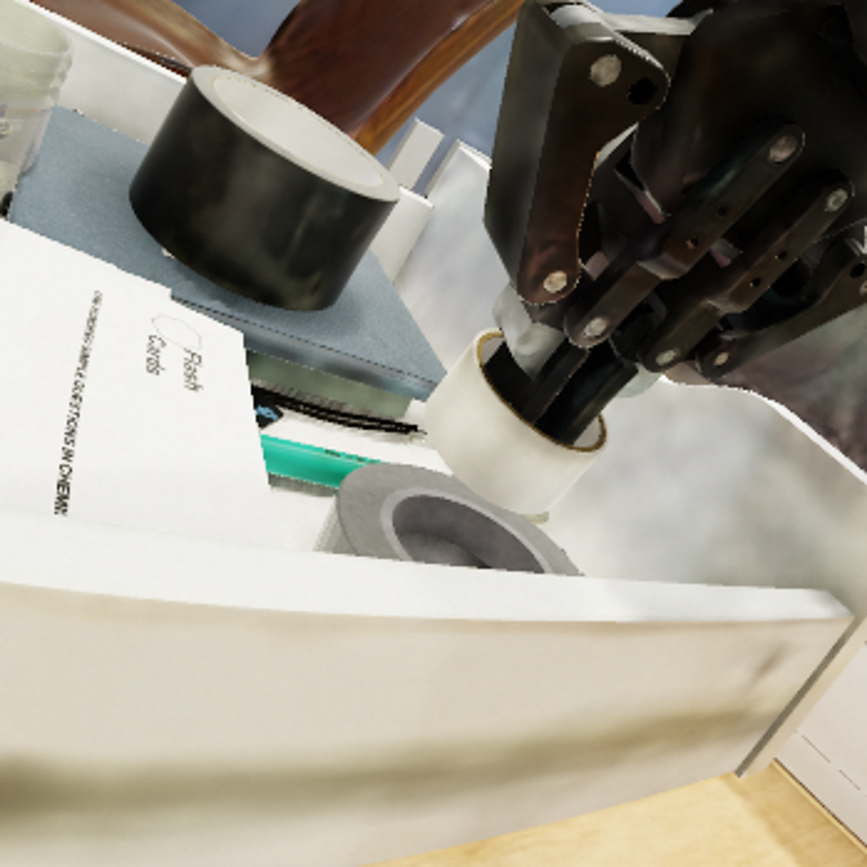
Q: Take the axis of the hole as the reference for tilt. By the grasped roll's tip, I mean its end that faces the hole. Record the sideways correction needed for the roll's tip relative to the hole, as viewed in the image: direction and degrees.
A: Right, 9°
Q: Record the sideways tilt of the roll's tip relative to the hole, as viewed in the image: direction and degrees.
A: Left, 9°
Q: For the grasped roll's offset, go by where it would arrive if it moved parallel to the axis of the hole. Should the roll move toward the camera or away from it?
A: toward
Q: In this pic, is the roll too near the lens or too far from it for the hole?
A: Too far
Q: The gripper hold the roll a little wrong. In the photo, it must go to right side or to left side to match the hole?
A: Right side
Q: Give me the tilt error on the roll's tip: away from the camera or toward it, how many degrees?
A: Away from the camera, 9°
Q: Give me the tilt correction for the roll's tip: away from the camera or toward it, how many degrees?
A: Toward the camera, 9°
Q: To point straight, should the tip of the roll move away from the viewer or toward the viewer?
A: toward
